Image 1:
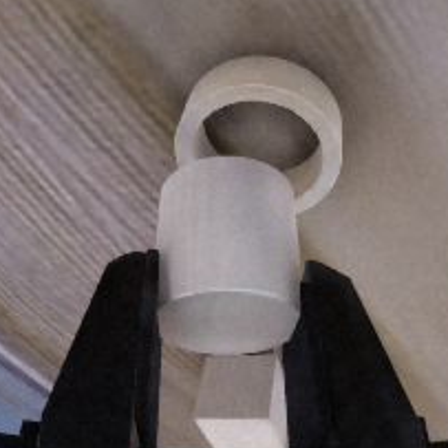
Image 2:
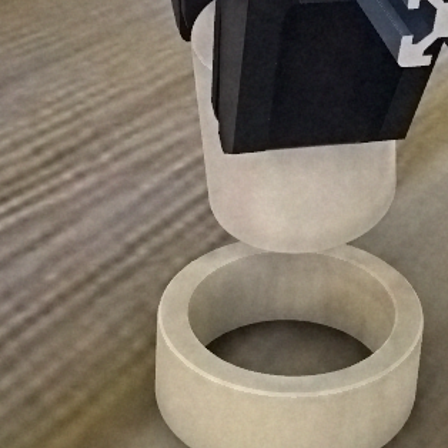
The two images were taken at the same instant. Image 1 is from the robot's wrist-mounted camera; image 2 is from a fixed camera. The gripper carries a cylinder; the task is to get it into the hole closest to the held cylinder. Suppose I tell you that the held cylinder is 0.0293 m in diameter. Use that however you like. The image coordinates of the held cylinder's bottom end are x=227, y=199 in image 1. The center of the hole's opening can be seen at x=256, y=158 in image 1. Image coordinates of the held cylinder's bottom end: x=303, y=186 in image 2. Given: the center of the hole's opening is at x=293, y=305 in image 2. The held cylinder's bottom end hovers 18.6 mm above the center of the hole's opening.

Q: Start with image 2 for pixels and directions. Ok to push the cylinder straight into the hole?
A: Not yet. Tilt the cylinder's back end 5.9 deg right and 12.2 deg away from the camera, pivoting on its leading end. Shift the cylinder 5.0 mm toward the camera. Then guide it straight in.
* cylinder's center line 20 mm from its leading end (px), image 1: x=227, y=278
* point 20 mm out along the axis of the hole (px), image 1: x=246, y=213
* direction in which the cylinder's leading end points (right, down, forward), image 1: [-0.01, -0.70, 0.72]
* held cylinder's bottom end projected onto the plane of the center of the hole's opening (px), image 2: x=295, y=287
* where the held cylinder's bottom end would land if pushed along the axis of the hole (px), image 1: x=238, y=149
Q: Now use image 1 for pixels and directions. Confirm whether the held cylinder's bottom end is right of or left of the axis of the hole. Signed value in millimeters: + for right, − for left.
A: -4.7
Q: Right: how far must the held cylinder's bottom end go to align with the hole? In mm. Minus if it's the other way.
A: 4.7
